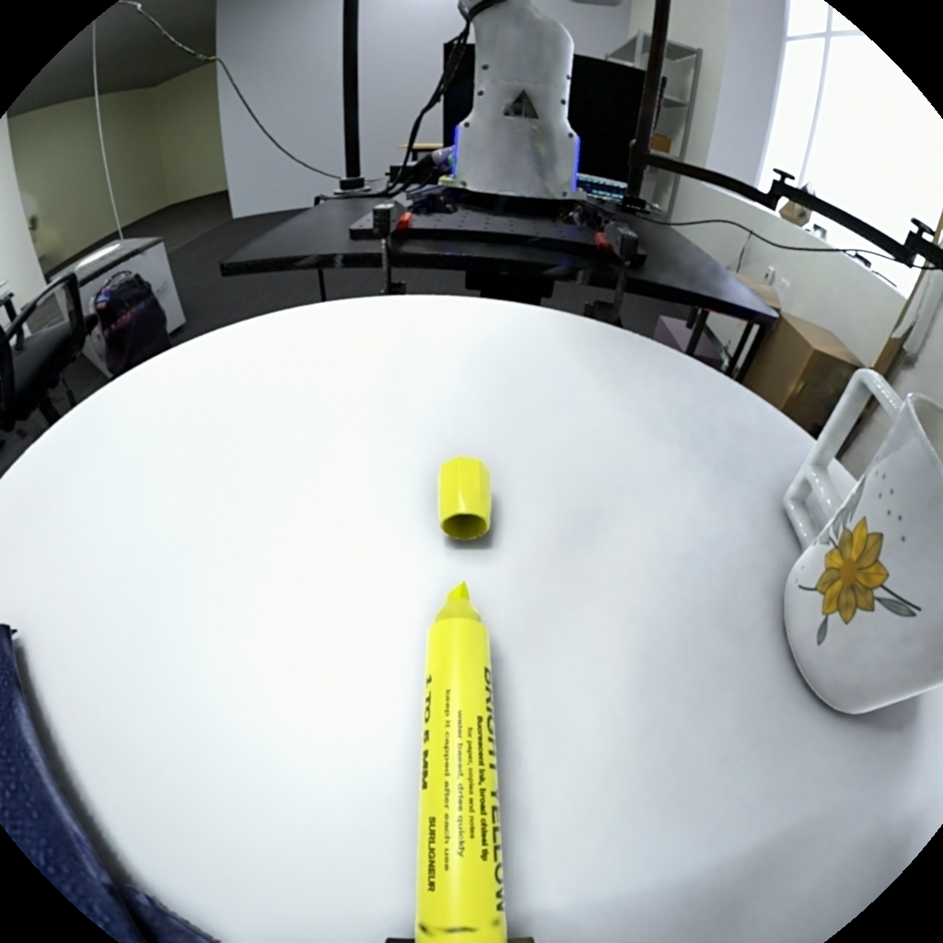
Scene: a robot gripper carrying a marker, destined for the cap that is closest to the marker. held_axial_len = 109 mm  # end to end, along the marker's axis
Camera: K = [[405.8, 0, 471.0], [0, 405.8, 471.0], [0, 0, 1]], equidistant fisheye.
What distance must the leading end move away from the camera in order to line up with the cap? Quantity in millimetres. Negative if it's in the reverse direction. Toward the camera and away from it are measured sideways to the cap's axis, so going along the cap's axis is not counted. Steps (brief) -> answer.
Leading end at [459, 583], cap at [464, 526]
Gap along the axis ≈ 22.9 mm
Pushed straight in, it lands at [458, 518]
Its miss has a component of 7.9 px toward the camera
Scale that way ≈ 1.77 px/mm
Offset = 7.9 / 1.77 = 4.5 mm
Answer: +4.5

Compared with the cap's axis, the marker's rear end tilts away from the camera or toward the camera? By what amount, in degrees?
Toward, 9°
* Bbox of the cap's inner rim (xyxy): [442, 513, 487, 538]
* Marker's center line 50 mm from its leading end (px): [460, 759]
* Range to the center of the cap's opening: 13.3 cm
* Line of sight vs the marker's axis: 55°
